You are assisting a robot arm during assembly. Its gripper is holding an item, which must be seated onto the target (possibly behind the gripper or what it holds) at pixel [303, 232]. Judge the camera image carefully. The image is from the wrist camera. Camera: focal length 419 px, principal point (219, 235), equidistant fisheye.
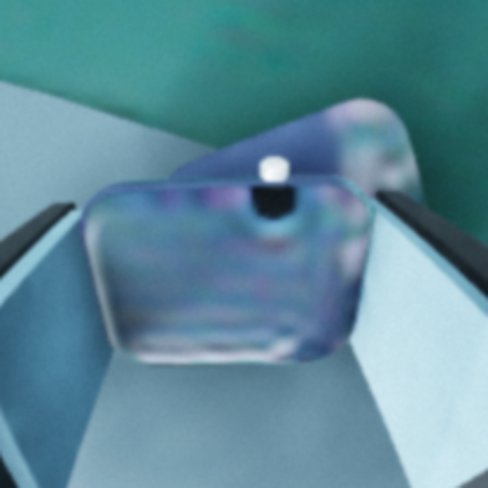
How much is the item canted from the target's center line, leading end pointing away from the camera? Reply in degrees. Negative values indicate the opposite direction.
-5
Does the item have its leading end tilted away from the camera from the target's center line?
no
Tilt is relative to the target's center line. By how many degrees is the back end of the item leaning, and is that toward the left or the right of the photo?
10°, toward the right.
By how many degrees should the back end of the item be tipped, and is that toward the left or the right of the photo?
10°, toward the left.
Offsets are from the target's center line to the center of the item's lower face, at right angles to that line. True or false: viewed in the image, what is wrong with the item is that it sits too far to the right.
False
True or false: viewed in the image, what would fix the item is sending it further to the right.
True
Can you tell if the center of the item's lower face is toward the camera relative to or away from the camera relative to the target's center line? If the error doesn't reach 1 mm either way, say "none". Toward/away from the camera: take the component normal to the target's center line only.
away
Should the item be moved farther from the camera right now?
No
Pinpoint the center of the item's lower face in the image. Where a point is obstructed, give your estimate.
(228, 264)
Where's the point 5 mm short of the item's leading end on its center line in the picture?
(228, 282)
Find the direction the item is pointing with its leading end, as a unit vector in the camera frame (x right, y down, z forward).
[0.00, -0.49, 0.87]
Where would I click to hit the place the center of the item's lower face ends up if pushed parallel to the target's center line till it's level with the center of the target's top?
(234, 243)
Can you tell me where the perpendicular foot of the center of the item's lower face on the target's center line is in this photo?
(304, 253)
